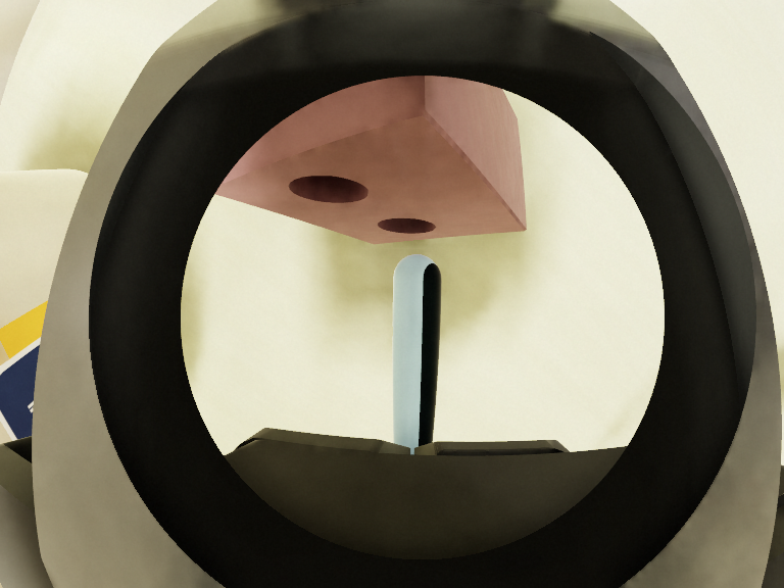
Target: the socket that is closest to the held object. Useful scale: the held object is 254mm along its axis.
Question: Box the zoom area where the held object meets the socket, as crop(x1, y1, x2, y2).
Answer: crop(270, 150, 520, 400)
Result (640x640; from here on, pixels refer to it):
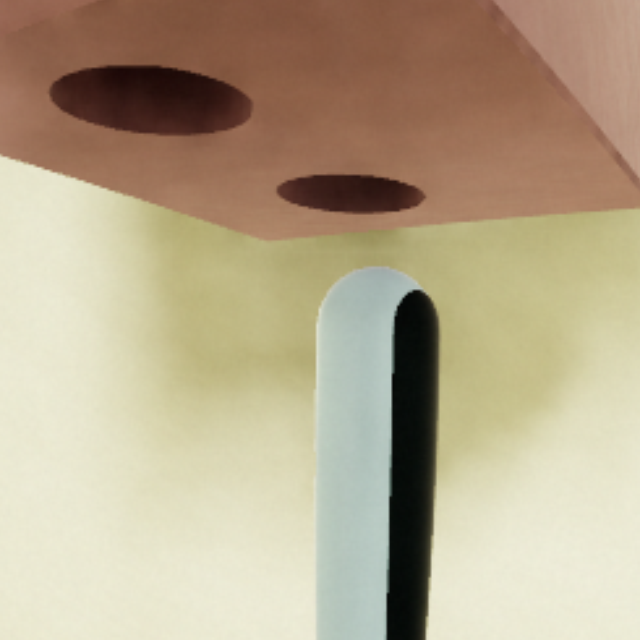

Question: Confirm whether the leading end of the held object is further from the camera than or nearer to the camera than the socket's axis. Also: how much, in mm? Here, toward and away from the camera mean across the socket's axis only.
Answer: further, 3.1 mm

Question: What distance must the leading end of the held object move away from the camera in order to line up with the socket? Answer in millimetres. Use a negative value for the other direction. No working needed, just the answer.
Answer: -3.1

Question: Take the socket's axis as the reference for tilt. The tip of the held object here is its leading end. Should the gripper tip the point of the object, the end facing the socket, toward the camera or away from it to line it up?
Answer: Toward the camera

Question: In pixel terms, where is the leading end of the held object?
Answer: (379, 268)

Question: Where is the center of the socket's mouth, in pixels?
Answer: (351, 195)

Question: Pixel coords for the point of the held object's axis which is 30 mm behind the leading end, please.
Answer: (369, 535)

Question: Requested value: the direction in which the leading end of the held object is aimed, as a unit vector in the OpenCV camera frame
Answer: [0.04, -0.99, 0.15]

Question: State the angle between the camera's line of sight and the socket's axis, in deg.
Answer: 75°

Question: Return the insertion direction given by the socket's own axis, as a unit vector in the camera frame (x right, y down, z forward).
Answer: [0.02, -1.00, 0.07]

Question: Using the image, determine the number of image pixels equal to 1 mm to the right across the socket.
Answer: 8.9

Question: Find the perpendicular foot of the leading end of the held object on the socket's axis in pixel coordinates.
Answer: (350, 263)

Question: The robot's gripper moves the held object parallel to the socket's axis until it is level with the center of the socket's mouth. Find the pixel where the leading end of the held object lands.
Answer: (380, 202)
